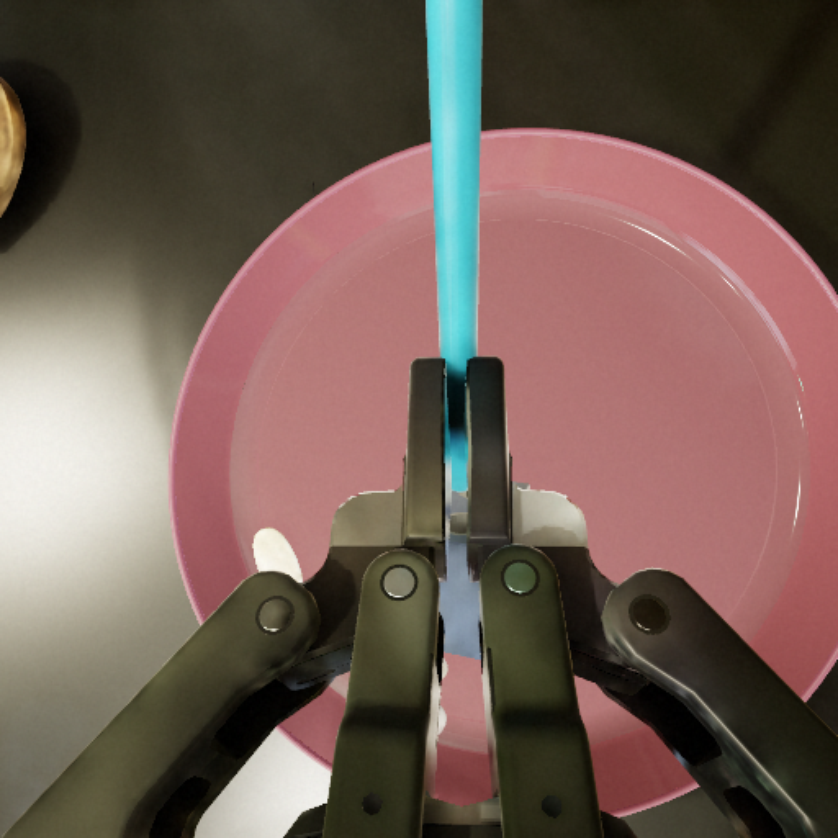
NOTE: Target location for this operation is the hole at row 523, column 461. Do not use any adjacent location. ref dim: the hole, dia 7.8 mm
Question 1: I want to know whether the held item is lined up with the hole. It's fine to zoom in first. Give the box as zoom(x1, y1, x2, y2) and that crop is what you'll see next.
zoom(320, 360, 540, 580)
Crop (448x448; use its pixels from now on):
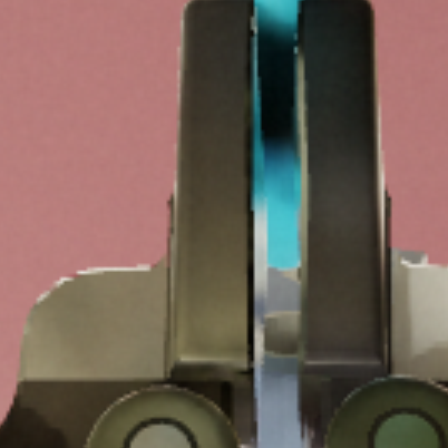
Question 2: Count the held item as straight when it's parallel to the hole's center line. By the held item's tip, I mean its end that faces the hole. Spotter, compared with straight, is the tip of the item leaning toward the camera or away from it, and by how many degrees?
Away from the camera, 22°
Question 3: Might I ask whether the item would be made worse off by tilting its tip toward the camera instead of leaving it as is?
No
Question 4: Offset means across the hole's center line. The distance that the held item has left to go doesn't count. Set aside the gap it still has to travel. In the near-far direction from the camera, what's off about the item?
It's too far from the camera.
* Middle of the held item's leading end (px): (284, 248)
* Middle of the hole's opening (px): (286, 334)
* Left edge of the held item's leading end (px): (253, 248)
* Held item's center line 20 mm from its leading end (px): (283, 134)
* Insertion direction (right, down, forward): [0.04, 0.90, 0.43]
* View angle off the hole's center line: 55 degrees
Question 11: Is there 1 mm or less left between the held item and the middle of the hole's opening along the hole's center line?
No
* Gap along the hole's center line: 7.5 mm
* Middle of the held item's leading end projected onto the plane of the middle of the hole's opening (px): (285, 303)
